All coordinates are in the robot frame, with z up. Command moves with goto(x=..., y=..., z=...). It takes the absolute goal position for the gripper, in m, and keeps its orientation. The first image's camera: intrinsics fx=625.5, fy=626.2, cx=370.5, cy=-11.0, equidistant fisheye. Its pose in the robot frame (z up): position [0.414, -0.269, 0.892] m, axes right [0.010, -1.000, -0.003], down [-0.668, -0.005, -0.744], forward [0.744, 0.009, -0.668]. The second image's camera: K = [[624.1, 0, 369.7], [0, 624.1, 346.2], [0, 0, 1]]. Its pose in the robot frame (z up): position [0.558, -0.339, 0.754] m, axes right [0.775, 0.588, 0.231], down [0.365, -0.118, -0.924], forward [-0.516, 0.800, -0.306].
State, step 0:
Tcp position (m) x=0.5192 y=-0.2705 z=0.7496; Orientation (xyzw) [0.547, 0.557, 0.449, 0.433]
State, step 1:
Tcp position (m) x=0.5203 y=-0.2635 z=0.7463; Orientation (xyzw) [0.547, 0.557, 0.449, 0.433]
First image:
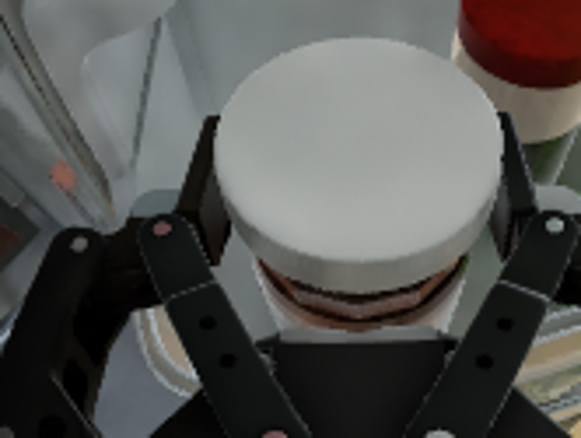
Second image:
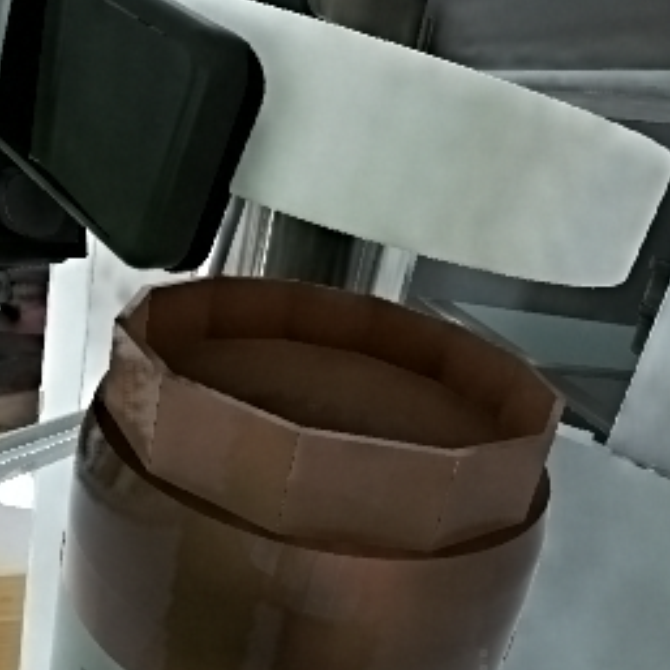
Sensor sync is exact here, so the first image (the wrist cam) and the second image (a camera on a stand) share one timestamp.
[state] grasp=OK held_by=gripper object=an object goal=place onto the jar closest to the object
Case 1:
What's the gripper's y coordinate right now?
-0.2635 m
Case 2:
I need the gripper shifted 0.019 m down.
goto(x=0.5203, y=-0.2635, z=0.7273)
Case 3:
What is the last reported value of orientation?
[0.547, 0.557, 0.449, 0.433]
